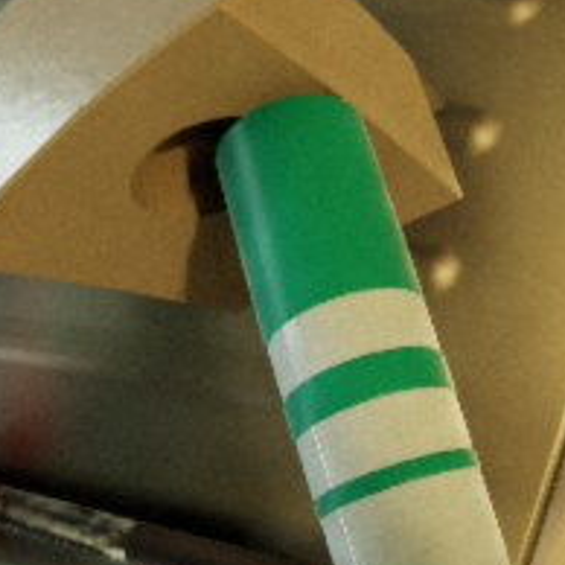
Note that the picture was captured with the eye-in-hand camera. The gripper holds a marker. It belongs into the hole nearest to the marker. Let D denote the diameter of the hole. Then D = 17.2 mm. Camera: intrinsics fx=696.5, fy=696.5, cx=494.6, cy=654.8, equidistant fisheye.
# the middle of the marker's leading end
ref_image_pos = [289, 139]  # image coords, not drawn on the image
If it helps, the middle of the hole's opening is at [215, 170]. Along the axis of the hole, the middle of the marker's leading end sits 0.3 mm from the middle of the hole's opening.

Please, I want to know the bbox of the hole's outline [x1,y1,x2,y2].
[131, 116, 299, 217]
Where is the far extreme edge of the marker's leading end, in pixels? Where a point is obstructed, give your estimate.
[294, 176]
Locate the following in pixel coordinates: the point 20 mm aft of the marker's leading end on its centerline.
[340, 308]
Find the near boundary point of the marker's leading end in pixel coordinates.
[282, 95]
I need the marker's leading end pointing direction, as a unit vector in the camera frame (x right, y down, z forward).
[-0.31, -0.94, -0.16]
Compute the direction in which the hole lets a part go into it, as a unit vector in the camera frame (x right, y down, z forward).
[-0.29, -0.94, -0.17]
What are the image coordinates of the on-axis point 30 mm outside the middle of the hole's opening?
[285, 440]
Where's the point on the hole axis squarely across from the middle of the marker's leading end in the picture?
[216, 172]
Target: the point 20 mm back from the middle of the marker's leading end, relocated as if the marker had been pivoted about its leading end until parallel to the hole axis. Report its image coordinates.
[337, 310]
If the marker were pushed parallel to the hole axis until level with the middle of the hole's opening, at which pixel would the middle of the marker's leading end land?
[288, 137]
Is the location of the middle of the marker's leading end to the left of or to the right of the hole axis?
right
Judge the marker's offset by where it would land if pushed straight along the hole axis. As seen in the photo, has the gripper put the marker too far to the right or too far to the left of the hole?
It has put it too far to the right.
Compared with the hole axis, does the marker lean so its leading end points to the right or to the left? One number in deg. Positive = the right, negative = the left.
-0.7
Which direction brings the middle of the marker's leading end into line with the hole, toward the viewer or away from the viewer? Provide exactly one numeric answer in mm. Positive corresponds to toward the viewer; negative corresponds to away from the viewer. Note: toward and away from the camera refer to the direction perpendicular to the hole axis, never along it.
-2.1
